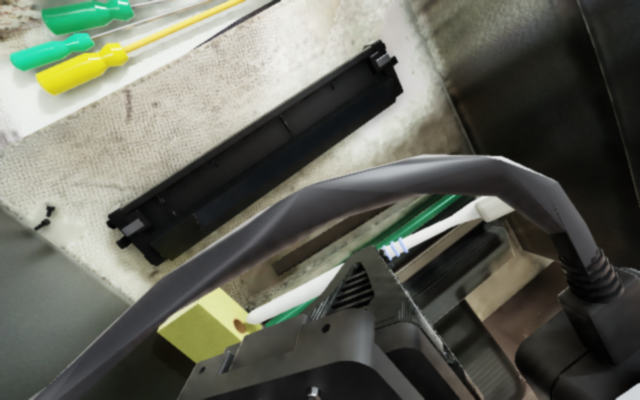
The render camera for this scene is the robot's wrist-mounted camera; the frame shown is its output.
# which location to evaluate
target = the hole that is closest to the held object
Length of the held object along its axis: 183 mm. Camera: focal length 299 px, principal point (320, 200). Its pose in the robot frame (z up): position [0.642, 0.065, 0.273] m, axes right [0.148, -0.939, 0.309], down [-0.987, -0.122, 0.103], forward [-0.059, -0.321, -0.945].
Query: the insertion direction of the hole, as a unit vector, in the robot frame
[-0.68, 0.54, -0.49]

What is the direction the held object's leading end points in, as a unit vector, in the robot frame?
[-0.62, 0.58, -0.52]

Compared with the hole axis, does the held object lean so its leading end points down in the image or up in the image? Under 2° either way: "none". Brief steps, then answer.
Leading end at (247, 320)
50 mm back along its center line: (306, 292)
If it were straight, that would be at (302, 287)
The difference has a component of 6.3 px down in the image
At about 1.66 px/mm, that's 6.3 / 1.66 = 3.8 mm
Its rear end leans asin(3.8 / 50) = 4° that way, so its leading end points up in the image
Answer: up
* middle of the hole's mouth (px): (239, 326)
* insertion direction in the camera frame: [-0.76, 0.55, 0.33]
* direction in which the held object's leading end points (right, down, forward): [-0.80, 0.49, 0.34]
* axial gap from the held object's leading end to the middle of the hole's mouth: 6.9 mm
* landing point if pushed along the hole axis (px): (240, 325)
